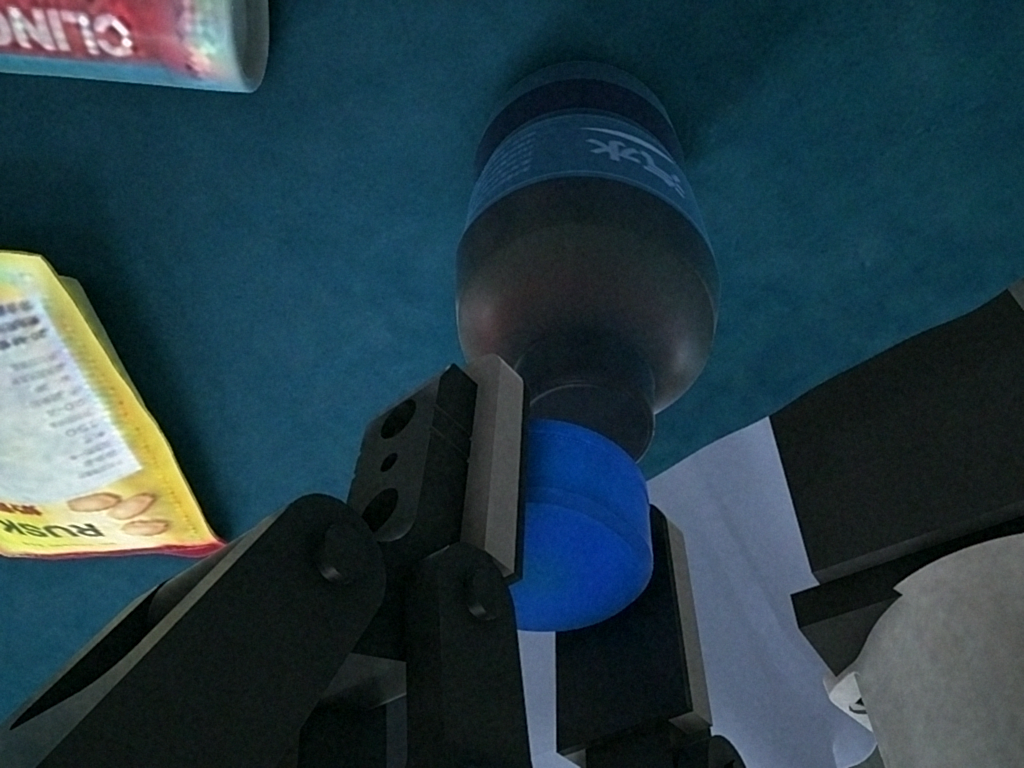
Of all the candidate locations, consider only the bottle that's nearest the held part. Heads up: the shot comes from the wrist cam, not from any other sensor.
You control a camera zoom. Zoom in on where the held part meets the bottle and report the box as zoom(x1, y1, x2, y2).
zoom(220, 180, 680, 640)
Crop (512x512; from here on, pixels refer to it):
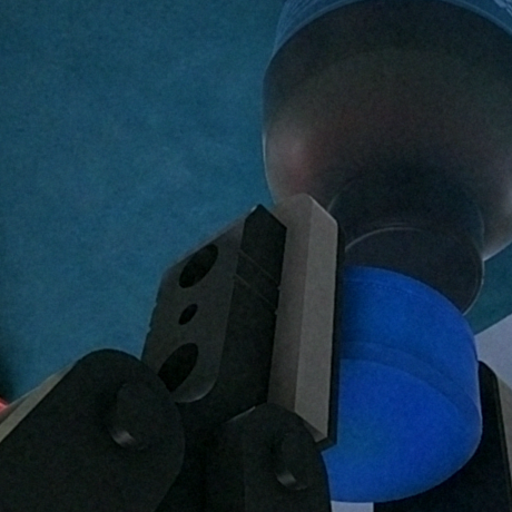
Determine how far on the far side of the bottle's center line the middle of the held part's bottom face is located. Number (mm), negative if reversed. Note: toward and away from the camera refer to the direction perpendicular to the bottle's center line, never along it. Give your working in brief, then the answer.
Leading end at (357, 351), bottle at (402, 283)
Gap along the axis ≈ 27.2 mm
Pushed straight on, it lands at (362, 231)
Its miss has a component of 51.3 px nearer to the camera
Scale that way ≈ 4.58 px/mm
Offset = 51.3 / 4.58 = 11.2 mm
Final answer: -11.2
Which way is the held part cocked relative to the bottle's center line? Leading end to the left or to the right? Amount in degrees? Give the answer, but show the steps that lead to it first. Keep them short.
Leading end at (357, 351)
10 mm back along its center line: (357, 408)
If it were straight, that would be at (354, 405)
The difference has a component of 2.2 px to the right
At about 7.53 px/mm, that's 2.2 / 7.53 = 0.3 mm
Its back end leans asin(0.3 / 10) = 2° that way, so its leading end points to the left
Final answer: left, 2 degrees
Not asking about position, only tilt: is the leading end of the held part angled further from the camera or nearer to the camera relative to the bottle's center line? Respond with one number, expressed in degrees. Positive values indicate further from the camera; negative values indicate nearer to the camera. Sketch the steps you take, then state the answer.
Leading end at (357, 351)
10 mm back along its center line: (357, 408)
If it were straight, that would be at (354, 405)
The difference has a component of 2.6 px further from the camera
At about 5.03 px/mm, that's 2.6 / 5.03 = 0.5 mm
Its back end leans asin(0.5 / 10) = 3° that way, so its leading end points nearer to the camera
Final answer: -3
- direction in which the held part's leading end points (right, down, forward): [0.03, -0.66, 0.75]
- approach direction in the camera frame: [0.06, -0.62, 0.78]
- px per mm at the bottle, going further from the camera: 4.4
